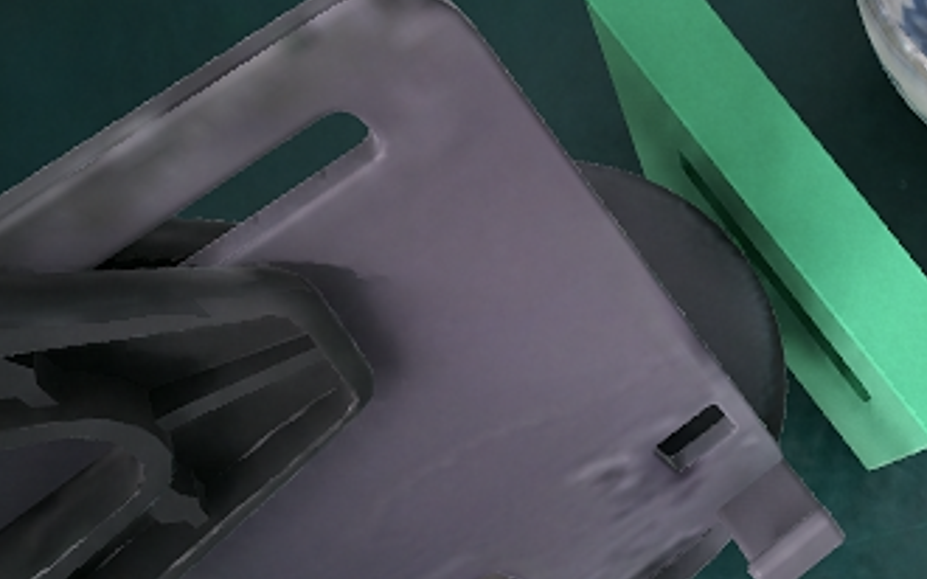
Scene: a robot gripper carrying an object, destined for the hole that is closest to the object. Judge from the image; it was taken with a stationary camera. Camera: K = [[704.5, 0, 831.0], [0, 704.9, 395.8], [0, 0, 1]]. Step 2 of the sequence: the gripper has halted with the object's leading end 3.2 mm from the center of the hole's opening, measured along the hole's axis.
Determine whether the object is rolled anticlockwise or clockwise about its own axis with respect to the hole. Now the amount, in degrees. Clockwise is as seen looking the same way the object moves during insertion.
Clockwise, 1°
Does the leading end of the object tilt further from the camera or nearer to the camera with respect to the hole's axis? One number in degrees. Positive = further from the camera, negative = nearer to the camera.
-4
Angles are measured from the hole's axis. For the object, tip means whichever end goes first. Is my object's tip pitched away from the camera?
No.
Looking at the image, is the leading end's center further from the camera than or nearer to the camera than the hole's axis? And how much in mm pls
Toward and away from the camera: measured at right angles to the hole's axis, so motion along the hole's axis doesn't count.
Can't tell exactly from this view: somewhere between 10 mm nearer and 2 mm further. I'd look again from closer, or from another side.
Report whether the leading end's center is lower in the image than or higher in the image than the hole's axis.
Higher
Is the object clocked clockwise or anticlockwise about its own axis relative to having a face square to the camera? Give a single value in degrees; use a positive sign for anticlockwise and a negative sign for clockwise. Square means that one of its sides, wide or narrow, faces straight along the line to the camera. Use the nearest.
16
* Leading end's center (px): (740, 251)
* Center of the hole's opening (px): (772, 277)
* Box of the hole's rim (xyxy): [676, 145, 872, 404]
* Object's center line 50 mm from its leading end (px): (521, 412)
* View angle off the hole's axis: 78°
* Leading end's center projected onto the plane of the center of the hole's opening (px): (754, 242)
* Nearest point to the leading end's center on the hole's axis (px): (759, 286)
